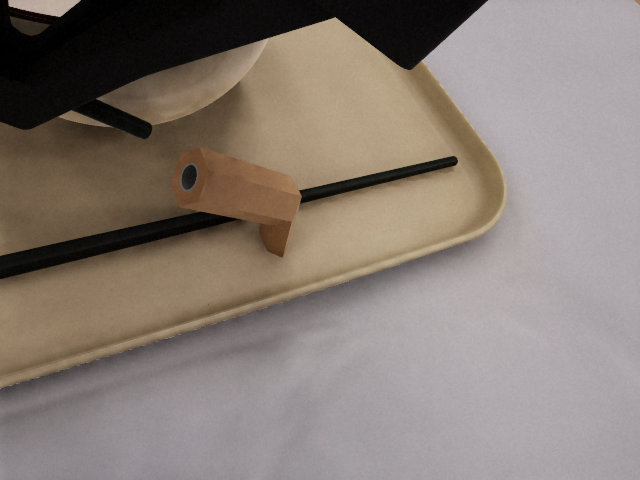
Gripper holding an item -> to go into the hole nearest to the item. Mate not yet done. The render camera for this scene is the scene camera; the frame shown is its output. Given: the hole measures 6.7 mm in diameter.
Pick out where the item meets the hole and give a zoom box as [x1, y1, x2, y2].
[50, 70, 230, 250]
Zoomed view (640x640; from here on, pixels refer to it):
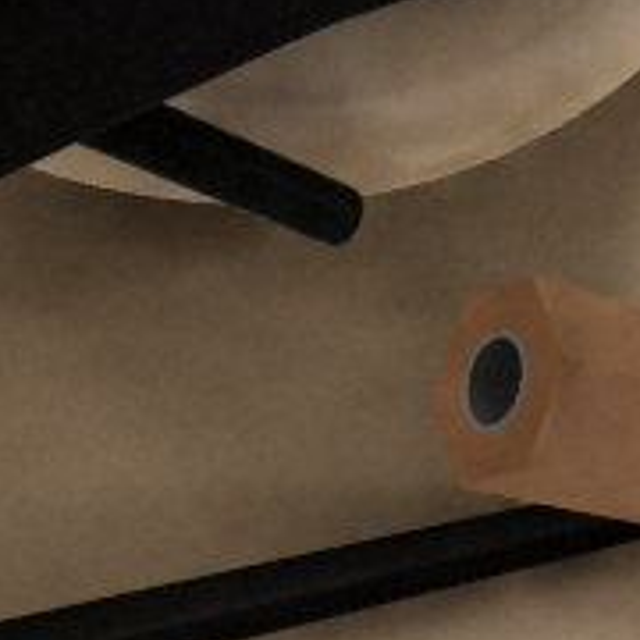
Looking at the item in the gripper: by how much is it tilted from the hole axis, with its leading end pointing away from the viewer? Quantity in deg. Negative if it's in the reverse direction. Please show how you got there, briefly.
If it were straight, the item would be seen about 61° from end-on
It's seen about 71° from end-on
Its rear end leans 71 - 61 = 10° away from the viewer, so its leading end points toward the viewer
Final answer: -10
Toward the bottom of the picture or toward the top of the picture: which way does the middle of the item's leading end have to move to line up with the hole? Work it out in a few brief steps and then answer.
Leading end at (354, 222), hole at (494, 381)
Gap along the axis ≈ 14.4 mm
Pushed straight in, it lands at (527, 277)
Its miss has a component of 109.2 px toward the top of the picture
Scale that way ≈ 13.42 px/mm
Offset = 109.2 / 13.42 = 8.1 mm
Final answer: Down
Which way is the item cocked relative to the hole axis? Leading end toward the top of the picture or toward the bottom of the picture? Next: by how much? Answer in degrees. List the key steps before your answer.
Leading end at (354, 222)
10 mm back along its center line: (208, 160)
If it were straight, that would be at (213, 178)
The difference has a component of 16.3 px toward the top of the picture
At about 15.7 px/mm, that's 16.3 / 15.7 = 1.0 mm
Its rear end leans asin(1.0 / 10) = 6° that way, so its leading end points toward the bottom of the picture
Final answer: 6° down
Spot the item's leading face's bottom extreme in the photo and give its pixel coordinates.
(343, 252)
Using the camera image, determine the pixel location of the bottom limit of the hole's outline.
(483, 424)
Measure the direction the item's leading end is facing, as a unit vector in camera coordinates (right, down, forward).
[0.72, 0.26, 0.65]
